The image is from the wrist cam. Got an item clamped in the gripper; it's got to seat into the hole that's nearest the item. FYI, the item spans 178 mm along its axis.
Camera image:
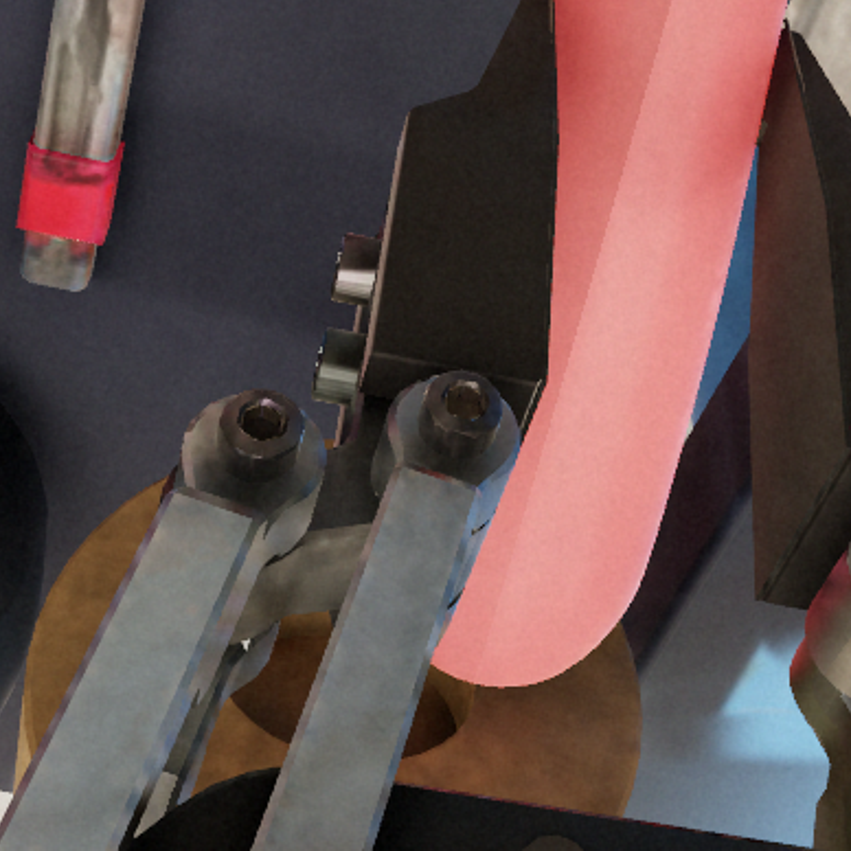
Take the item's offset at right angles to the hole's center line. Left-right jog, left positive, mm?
15 mm
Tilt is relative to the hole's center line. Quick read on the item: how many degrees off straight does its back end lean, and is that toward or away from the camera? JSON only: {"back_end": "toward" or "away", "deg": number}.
{"back_end": "away", "deg": 8}
